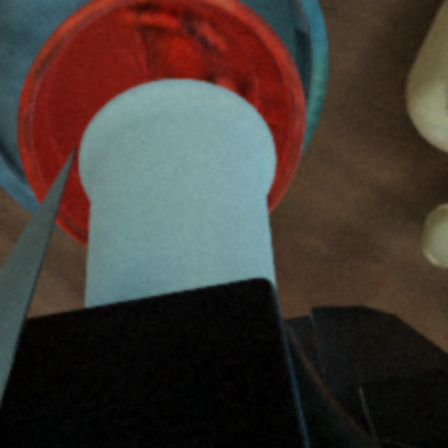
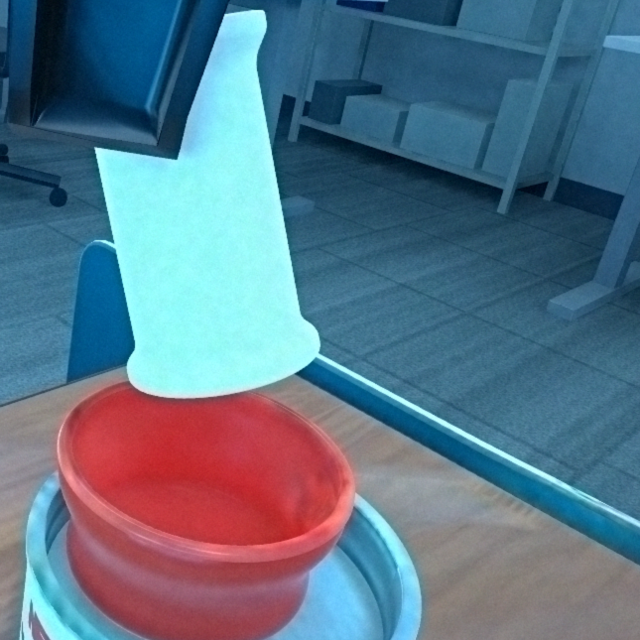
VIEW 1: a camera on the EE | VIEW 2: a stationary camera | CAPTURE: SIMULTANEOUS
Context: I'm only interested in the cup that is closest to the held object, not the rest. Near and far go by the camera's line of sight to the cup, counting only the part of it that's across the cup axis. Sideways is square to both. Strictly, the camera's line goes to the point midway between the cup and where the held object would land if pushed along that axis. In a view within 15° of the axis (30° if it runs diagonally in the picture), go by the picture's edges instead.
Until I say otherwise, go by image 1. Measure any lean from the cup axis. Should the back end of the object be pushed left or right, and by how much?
Right, 14°
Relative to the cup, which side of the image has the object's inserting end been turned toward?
Right
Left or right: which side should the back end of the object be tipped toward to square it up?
Right
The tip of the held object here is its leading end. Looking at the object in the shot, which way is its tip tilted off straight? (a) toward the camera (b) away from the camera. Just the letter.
a
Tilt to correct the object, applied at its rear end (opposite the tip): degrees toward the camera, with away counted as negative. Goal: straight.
17°
